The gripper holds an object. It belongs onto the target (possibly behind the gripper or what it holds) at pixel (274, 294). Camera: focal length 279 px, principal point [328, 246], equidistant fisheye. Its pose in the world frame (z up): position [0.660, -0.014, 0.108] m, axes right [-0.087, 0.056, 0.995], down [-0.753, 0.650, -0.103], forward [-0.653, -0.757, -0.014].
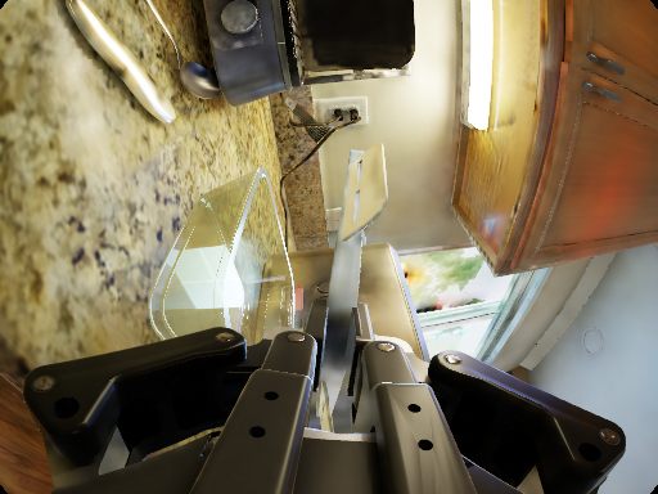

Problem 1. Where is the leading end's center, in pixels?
[333, 288]
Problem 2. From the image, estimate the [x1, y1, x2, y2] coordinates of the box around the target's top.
[211, 154, 295, 424]
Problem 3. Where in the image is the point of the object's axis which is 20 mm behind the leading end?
[359, 291]
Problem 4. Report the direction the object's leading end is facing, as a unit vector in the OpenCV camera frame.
[-0.99, -0.12, 0.05]
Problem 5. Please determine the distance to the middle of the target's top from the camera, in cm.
22.3 cm
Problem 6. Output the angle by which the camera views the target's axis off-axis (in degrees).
77 degrees
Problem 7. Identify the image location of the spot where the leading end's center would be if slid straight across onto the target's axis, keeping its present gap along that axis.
[333, 289]
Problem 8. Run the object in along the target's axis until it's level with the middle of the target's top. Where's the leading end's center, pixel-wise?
[274, 293]
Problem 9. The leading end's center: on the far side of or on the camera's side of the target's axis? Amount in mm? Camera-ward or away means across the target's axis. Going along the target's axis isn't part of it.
Unclear from this view: probably between 3.0 mm to the camera's side and 16.0 mm to the far side. I'd look again from closer, or from another side.
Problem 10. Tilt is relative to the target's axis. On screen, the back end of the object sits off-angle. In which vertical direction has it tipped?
Down
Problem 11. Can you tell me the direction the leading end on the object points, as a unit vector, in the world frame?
[0.15, -0.18, -0.97]
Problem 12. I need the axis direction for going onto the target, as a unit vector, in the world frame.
[0.00, 0.00, -1.00]
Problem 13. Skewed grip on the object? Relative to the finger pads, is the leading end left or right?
Left
